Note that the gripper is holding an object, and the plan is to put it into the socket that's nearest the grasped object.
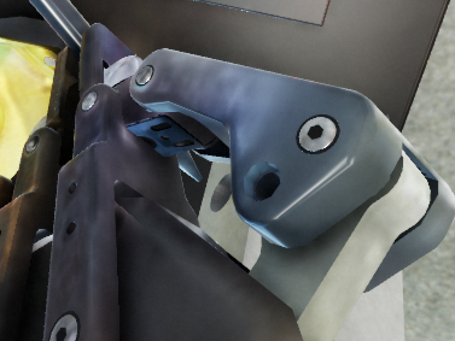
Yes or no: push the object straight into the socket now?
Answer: No. Tilt the object's tail end 20 degrees toward the bottom of the picture and 6 degrees to the far side, pivoting on its leading end. Then slide it straight in.
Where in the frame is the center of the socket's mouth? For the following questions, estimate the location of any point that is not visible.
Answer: (222, 192)
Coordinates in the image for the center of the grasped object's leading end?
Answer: (200, 179)
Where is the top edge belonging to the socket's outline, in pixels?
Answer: (232, 173)
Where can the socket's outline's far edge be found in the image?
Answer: (215, 188)
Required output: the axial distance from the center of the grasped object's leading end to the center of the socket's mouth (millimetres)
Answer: 9 mm
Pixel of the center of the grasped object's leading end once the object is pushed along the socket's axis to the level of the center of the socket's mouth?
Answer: (222, 192)
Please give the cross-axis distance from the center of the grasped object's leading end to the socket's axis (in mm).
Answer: 0 mm
